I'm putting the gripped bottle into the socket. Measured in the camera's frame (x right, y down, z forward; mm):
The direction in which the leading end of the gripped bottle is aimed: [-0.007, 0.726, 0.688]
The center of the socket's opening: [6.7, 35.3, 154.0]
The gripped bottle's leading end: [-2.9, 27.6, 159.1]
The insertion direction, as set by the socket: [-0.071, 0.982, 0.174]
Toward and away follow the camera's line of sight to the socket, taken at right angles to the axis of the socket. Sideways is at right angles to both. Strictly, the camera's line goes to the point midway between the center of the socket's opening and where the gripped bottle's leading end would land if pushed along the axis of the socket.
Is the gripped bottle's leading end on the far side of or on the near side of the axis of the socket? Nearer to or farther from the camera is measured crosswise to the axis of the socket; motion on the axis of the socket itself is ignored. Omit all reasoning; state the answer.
Far side
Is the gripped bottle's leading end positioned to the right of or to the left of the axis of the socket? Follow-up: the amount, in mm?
Left, 10.3 mm
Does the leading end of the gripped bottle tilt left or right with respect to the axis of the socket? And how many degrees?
Right, 2°
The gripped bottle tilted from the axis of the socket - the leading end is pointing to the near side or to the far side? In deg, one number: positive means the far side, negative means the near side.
34
